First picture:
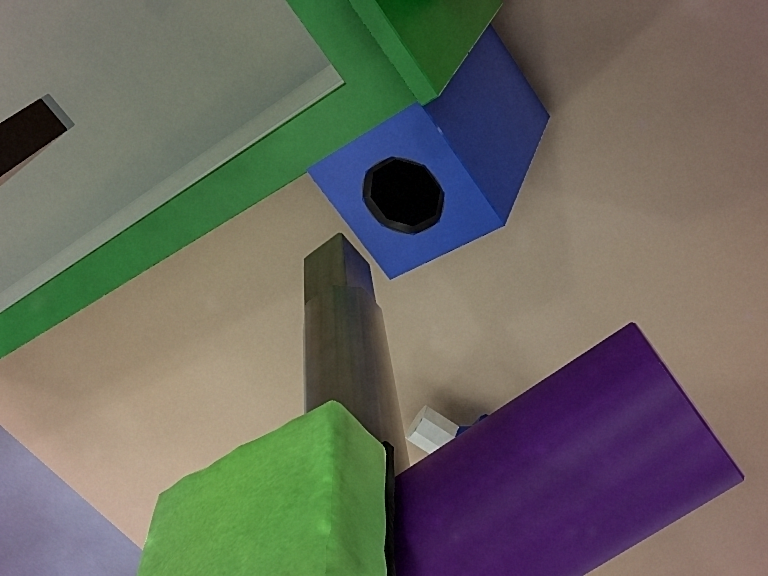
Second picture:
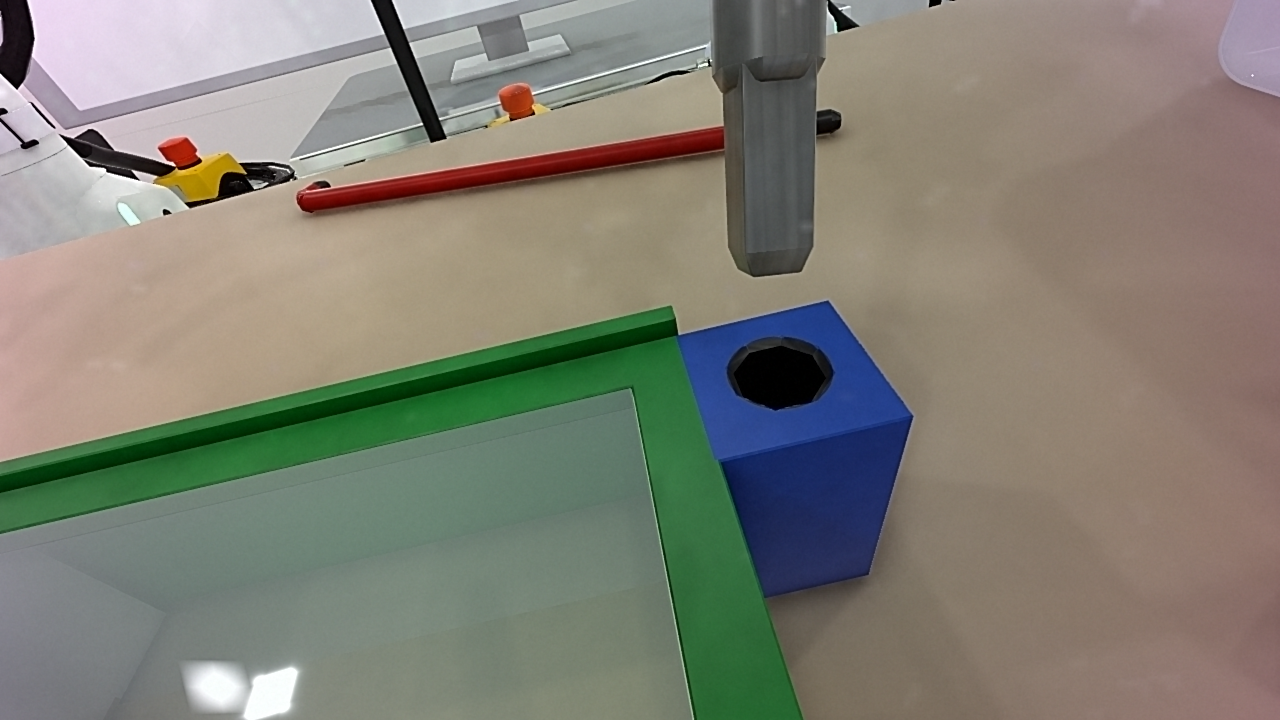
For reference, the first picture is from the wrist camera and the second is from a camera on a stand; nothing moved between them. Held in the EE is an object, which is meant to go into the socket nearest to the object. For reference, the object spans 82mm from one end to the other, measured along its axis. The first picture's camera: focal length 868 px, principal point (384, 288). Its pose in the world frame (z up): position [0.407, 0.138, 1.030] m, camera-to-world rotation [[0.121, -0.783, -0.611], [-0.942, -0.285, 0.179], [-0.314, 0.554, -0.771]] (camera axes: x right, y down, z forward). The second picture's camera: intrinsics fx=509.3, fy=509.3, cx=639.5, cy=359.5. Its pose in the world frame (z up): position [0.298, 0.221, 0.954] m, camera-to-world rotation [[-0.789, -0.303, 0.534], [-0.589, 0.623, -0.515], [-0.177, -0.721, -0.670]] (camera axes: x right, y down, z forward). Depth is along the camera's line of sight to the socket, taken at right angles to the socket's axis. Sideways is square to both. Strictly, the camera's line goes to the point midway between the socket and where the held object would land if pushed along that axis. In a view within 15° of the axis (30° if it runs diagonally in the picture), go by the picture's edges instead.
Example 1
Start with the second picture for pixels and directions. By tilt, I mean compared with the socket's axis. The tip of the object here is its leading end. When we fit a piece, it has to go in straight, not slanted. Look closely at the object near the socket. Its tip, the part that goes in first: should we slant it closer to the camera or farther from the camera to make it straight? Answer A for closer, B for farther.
B
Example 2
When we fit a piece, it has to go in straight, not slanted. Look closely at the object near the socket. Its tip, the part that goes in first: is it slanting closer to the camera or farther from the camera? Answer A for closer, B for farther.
A
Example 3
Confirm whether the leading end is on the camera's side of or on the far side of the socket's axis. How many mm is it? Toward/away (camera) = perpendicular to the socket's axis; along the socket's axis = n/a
camera's side, 4.8 mm
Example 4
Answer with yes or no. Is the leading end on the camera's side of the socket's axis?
yes
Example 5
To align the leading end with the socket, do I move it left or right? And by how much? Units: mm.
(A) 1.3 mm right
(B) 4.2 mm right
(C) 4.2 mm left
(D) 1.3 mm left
A
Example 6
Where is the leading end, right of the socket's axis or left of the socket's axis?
left
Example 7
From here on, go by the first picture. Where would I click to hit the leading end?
(335, 255)
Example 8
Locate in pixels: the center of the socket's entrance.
(402, 196)
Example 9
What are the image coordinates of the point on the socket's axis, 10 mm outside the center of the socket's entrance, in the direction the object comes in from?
(385, 223)
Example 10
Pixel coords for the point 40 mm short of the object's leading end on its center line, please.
(348, 389)
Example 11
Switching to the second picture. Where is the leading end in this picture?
(768, 271)
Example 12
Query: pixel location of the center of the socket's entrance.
(778, 370)
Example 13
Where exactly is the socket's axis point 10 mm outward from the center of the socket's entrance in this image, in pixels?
(778, 320)
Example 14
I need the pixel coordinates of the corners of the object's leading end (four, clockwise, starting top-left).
(733, 270), (786, 265), (808, 272), (749, 279)
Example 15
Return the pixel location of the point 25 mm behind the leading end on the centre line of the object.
(766, 35)
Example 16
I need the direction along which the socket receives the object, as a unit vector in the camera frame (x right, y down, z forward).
[0.18, 0.72, 0.67]
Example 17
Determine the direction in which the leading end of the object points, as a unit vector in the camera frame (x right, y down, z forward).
[0.09, 0.95, 0.31]
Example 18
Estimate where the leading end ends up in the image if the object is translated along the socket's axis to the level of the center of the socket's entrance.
(769, 392)
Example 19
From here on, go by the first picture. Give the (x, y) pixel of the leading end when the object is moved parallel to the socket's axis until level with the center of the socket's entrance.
(377, 194)
